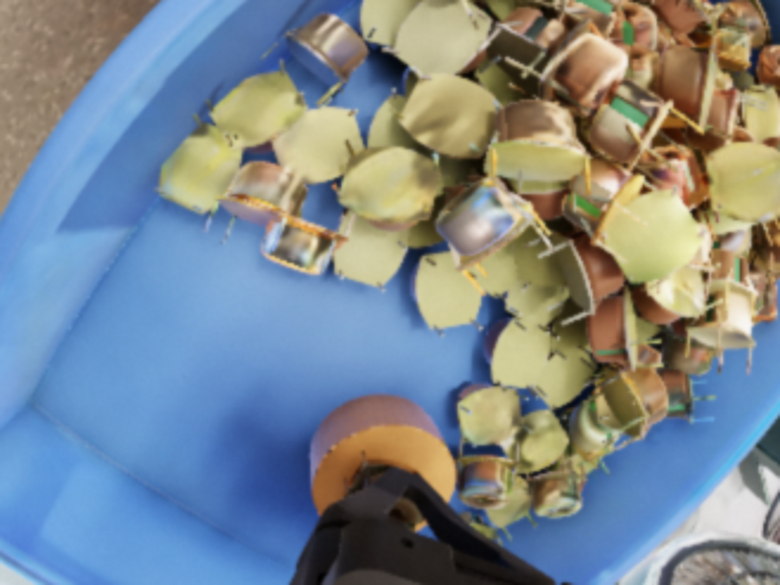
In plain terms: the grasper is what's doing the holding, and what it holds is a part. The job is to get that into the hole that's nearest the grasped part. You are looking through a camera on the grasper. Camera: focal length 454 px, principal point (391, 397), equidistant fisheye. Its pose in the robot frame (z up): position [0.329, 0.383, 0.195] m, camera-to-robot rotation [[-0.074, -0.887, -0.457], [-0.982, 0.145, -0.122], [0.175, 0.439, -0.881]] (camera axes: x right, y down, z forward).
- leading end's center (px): (382, 476)
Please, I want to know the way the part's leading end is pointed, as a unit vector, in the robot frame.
[-0.01, -0.02, -1.00]
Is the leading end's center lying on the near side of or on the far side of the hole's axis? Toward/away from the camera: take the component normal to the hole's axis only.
near side
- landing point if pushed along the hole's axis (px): (381, 473)
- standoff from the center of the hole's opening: 2.0 mm
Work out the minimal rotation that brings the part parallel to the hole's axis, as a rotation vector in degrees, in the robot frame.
[1, -1, 0]
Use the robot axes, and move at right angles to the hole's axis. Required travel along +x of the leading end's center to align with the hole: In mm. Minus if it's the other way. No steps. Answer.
-9.0
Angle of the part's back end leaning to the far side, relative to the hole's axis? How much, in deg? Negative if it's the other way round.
-1
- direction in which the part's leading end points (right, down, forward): [-0.16, -0.43, 0.89]
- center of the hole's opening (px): (385, 489)
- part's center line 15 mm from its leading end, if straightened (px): (388, 497)
